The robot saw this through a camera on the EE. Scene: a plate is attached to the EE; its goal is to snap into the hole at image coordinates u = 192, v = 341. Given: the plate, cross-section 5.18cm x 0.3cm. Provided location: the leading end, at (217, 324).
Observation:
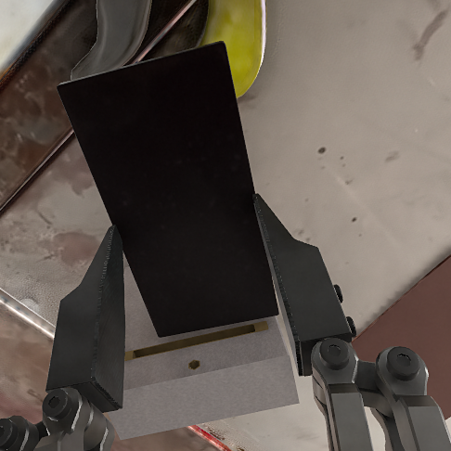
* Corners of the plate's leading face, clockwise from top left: (158, 333), (278, 310), (279, 315), (158, 339)
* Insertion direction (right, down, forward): [0.25, 0.88, 0.40]
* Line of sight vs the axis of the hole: 48.5°
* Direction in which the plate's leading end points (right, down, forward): [0.24, 0.84, 0.49]
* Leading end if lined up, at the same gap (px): (190, 332)
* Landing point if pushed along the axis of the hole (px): (220, 333)
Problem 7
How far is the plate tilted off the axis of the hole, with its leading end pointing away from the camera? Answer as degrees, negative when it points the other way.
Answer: 5.4
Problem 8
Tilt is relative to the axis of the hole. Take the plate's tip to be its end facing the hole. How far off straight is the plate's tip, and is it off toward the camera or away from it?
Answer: 5.4°, away from the camera
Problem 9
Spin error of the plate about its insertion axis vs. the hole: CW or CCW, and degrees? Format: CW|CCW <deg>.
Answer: CW 2.2
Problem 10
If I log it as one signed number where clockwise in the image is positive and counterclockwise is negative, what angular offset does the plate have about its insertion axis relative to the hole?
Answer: 2.2°
